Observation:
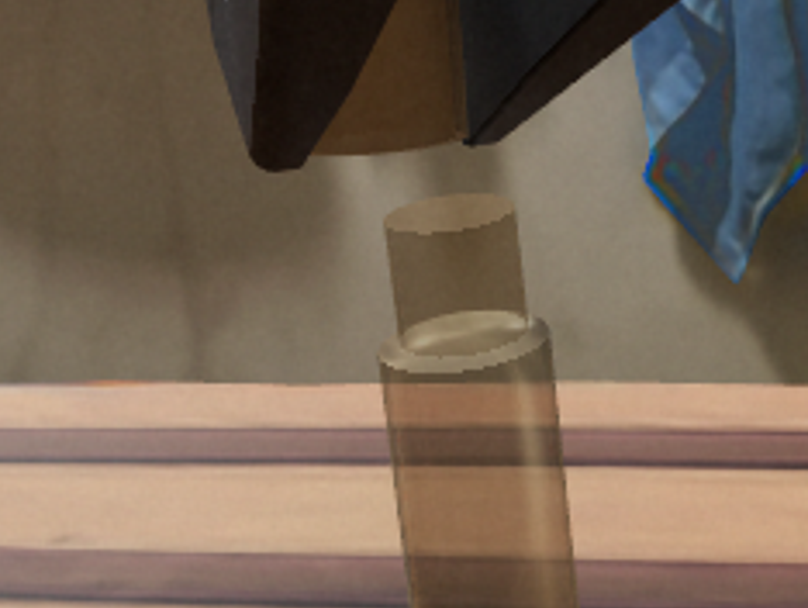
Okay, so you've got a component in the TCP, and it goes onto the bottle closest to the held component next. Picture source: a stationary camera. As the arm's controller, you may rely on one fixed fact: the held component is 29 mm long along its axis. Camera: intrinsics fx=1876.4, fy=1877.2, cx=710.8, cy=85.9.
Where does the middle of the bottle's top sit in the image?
[449, 212]
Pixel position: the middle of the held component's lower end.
[379, 142]
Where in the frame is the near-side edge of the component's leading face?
[380, 154]
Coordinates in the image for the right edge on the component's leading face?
[469, 135]
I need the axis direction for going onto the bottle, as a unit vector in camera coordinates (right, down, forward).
[0.09, 0.97, 0.22]
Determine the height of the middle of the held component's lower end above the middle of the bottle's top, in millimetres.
6.4 mm
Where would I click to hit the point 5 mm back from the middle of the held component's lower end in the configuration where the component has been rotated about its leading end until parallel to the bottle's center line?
[371, 80]
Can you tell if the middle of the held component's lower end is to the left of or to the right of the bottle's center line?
left
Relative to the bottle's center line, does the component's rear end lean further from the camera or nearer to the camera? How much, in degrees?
further, 6 deg
